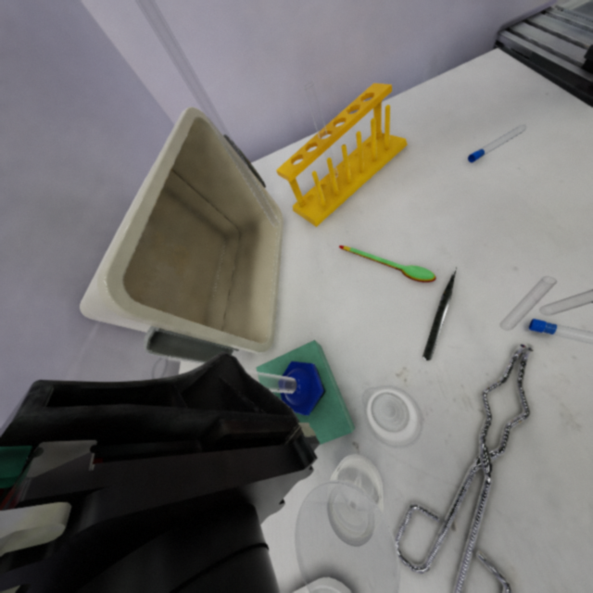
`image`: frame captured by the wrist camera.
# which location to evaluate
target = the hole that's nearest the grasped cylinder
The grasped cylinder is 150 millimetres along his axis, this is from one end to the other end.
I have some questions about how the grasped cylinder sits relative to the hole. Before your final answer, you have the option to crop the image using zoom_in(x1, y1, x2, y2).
zoom_in(100, 220, 390, 510)
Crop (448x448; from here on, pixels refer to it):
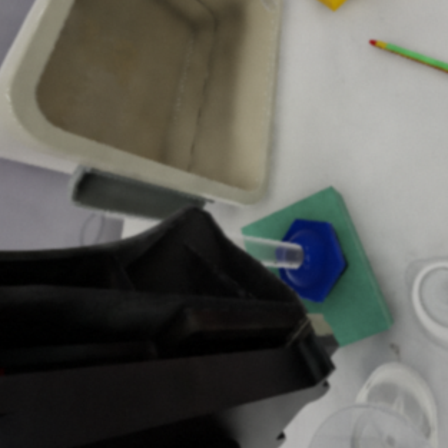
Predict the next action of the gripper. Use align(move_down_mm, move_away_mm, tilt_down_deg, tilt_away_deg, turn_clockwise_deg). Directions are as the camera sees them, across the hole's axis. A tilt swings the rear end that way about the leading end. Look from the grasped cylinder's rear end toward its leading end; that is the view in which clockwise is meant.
align(0.5, 6.3, 0, -15, 0)
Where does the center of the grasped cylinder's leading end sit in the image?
(309, 257)
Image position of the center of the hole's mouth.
(310, 258)
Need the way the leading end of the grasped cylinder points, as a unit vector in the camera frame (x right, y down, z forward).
[0.58, 0.38, 0.72]
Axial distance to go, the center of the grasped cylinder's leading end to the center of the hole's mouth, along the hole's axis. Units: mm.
Can't tell exactly from this far: probably 11 to 39 mm. A closer look would help.
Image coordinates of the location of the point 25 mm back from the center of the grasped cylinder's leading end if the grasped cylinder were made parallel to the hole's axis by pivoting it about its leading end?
(297, 256)
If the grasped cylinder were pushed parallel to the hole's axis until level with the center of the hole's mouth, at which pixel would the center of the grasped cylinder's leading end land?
(317, 259)
